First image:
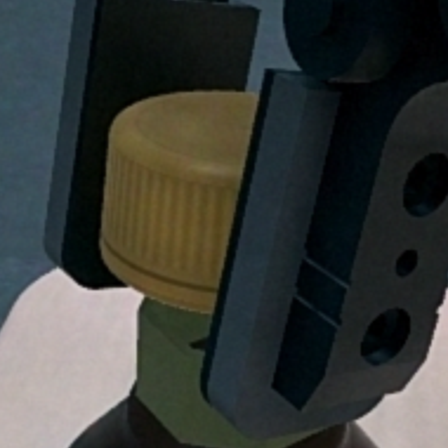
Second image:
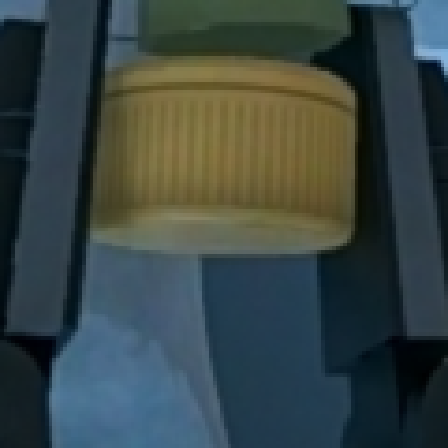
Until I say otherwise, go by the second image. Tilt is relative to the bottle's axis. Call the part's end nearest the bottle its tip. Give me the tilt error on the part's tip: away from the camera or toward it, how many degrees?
Away from the camera, 5.4°
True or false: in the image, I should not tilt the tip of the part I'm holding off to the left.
False
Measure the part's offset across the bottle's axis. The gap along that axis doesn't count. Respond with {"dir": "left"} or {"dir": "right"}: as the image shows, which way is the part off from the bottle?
{"dir": "left"}
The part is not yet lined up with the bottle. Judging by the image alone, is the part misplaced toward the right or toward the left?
Toward the left
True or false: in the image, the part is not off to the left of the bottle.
False
